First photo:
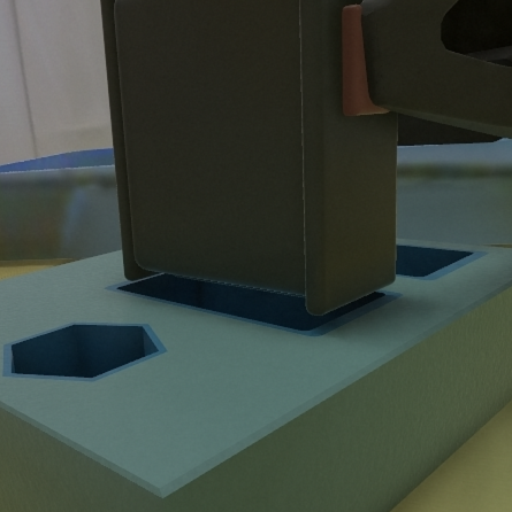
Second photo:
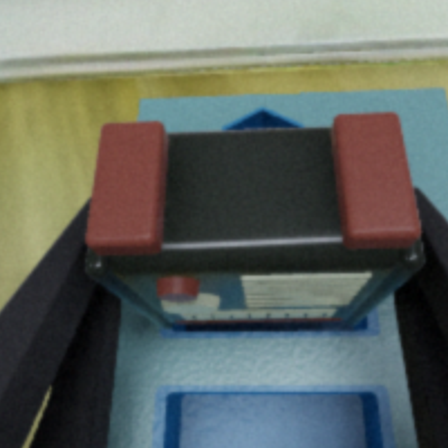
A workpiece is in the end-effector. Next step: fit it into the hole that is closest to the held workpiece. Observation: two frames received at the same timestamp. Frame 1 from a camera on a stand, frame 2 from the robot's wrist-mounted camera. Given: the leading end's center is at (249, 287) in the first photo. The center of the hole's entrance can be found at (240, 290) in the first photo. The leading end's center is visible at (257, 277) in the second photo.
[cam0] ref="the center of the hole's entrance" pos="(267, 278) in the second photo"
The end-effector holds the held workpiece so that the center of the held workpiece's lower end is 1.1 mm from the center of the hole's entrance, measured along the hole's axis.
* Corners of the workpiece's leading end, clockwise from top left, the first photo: (124, 285), (203, 263), (395, 289), (320, 324)
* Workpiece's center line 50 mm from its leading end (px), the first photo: (238, 22)
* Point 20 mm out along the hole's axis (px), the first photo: (236, 192)
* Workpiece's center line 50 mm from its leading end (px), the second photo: (251, 208)
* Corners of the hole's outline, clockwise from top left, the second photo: (176, 232), (356, 229), (369, 330), (170, 332)
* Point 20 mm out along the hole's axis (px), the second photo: (266, 257)
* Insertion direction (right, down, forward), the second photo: [0.06, 0.47, 0.88]
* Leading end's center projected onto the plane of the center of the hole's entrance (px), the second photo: (257, 278)
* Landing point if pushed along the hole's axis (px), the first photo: (250, 292)

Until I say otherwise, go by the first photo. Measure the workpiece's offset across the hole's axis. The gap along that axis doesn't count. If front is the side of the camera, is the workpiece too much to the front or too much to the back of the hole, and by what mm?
Too much to the front, 1.7 mm.

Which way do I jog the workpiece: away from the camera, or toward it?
away

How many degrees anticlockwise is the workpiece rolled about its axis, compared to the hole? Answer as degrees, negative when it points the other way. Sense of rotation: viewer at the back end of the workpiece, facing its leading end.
1

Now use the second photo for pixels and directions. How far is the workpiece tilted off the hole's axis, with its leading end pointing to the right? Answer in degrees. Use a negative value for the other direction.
0
